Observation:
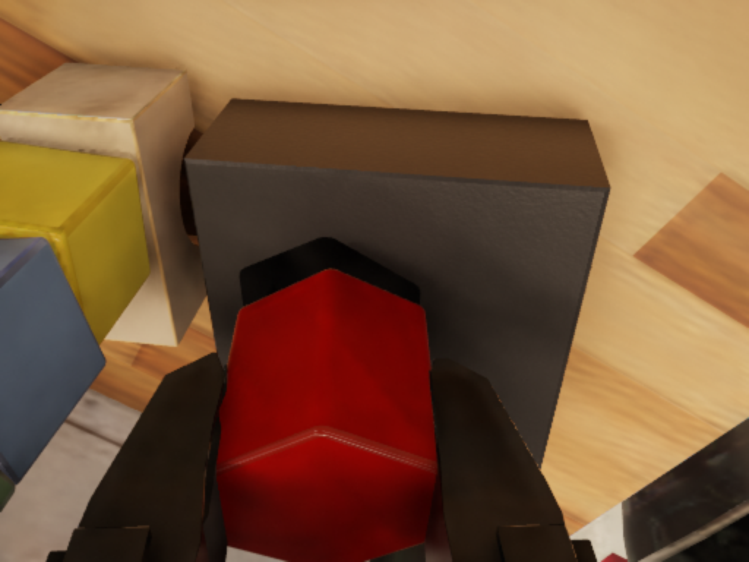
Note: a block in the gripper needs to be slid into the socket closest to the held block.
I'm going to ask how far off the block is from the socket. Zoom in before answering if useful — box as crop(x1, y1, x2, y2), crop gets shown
crop(100, 162, 500, 562)
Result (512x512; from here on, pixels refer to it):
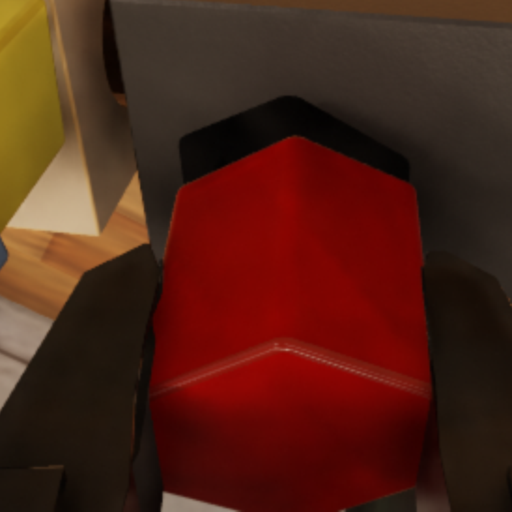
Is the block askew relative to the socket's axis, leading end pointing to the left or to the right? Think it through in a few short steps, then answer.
Leading end at (298, 233)
30 mm back along its center line: (298, 386)
If it were straight, that would be at (261, 376)
The difference has a component of 38.2 px to the right
At about 7.2 px/mm, that's 38.2 / 7.2 = 5.3 mm
Its rear end leans asin(5.3 / 30) = 10° that way, so its leading end points to the left
=> left
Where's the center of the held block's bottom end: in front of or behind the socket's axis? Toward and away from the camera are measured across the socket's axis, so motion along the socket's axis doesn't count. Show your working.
Leading end at (298, 233), socket at (294, 200)
Gap along the axis ≈ 9.0 mm
Pushed straight in, it lands at (307, 198)
Its miss has a component of 5.3 px toward the viewer
Scale that way ≈ 4.36 px/mm
Offset = 5.3 / 4.36 = 1.2 mm
=> in front
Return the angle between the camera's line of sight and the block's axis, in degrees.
45°
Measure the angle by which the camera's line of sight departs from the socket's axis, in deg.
41°
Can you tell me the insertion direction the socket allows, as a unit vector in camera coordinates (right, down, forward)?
[0.12, -0.59, 0.80]
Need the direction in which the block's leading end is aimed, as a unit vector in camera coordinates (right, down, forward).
[-0.05, -0.64, 0.77]
